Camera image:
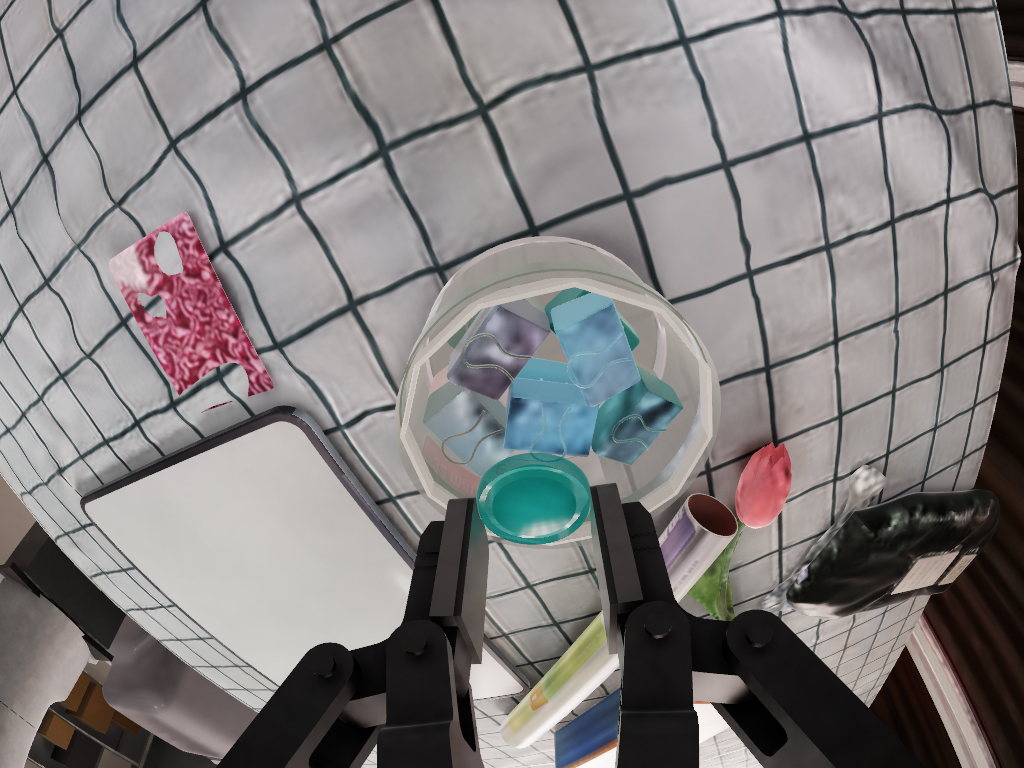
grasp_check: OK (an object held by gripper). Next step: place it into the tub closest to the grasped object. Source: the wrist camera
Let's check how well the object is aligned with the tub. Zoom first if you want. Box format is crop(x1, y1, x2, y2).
crop(260, 0, 890, 630)
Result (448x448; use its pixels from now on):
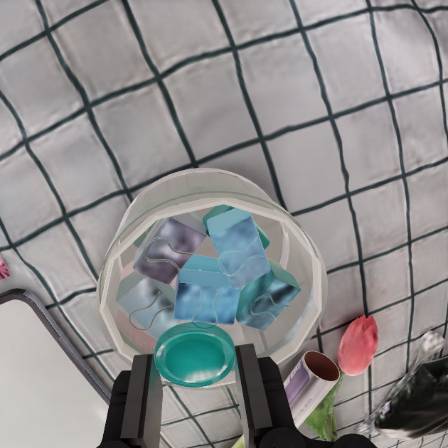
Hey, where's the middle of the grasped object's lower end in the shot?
(194, 350)
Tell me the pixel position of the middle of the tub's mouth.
(214, 311)
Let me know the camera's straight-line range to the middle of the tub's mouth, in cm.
14.5 cm
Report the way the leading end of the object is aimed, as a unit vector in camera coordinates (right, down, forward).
[0.01, -0.51, 0.86]
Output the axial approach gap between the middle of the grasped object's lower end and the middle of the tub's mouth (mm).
22.2 mm
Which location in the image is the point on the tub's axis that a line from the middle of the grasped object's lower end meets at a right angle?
(220, 347)
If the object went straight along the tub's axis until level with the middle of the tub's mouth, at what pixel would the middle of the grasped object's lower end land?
(192, 314)
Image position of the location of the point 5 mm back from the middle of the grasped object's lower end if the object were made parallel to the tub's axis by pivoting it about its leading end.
(195, 360)
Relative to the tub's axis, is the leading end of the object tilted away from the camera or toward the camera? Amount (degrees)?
0 degrees
